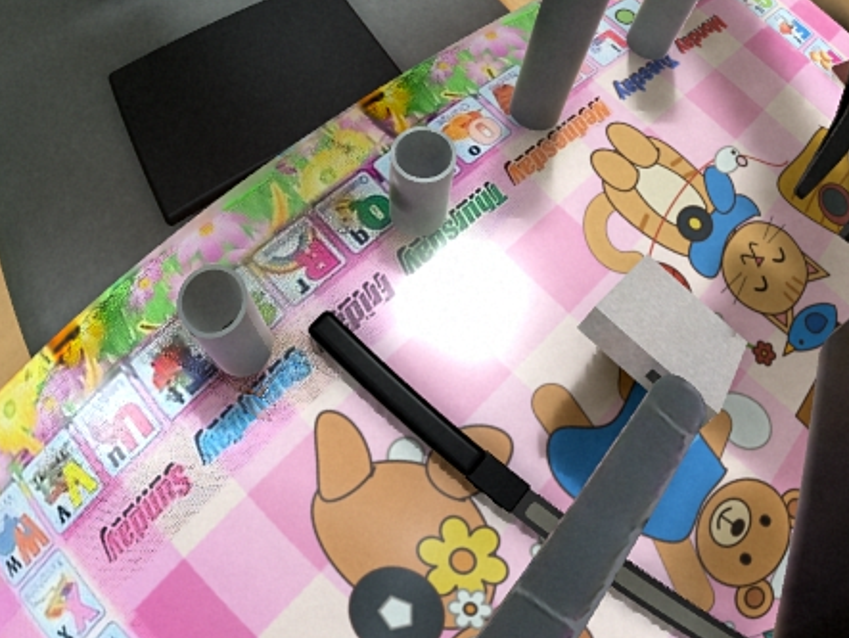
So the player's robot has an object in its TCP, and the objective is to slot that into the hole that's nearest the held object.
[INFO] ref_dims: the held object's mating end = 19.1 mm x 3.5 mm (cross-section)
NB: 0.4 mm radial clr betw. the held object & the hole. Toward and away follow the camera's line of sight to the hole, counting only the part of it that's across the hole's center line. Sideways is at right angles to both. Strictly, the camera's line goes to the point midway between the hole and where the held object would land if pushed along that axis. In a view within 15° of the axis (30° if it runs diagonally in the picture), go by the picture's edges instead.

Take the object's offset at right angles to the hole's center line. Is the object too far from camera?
No
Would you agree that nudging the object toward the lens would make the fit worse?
Yes
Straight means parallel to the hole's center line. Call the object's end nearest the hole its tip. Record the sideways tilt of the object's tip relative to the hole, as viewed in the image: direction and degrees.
Right, 2.3°
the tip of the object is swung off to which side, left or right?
right
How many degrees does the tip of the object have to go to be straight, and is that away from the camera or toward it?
13.8°, away from the camera
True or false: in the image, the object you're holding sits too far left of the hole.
False
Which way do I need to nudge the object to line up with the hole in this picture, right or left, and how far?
Left, 3.8 mm
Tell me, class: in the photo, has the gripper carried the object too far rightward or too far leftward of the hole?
It has carried it too far rightward.
